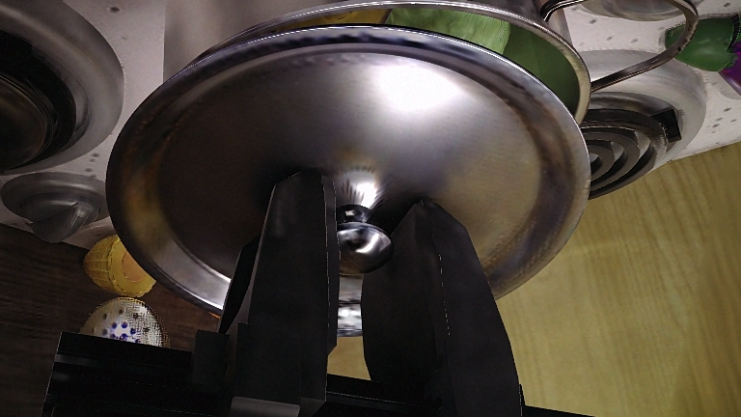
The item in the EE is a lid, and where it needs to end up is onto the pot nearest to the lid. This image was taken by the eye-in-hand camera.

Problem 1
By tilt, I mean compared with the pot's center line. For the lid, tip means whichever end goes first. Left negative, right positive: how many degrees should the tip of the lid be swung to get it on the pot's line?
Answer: -2°
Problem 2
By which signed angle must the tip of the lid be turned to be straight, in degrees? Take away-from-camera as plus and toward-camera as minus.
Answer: -17°
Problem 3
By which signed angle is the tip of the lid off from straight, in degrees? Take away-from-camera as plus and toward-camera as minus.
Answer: +17°
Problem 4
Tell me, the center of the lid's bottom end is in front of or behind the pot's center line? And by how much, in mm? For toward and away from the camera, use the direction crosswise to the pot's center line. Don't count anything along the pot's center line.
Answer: In front, 0.6 mm
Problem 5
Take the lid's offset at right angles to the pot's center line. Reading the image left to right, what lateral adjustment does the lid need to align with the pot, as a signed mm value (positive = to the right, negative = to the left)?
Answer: +6.3 mm
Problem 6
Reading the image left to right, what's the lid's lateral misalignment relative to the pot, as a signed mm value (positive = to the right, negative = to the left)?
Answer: -6.3 mm
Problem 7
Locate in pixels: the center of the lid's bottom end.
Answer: [351, 198]
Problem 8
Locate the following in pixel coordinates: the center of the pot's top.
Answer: [374, 138]
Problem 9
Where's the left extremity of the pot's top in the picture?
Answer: [161, 160]
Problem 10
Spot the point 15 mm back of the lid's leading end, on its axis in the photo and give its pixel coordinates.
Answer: [353, 256]
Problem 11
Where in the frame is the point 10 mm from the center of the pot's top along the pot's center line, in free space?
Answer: [379, 180]
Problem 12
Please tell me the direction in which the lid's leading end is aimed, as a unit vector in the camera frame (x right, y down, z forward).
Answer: [-0.05, -0.77, 0.63]
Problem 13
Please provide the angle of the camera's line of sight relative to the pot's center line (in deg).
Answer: 62°
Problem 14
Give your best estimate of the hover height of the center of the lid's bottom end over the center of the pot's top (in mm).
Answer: 13.9 mm
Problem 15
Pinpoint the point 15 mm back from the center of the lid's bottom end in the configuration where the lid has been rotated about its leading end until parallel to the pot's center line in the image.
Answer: [357, 266]
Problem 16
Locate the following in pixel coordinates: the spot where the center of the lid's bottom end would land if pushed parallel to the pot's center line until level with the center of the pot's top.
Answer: [345, 140]
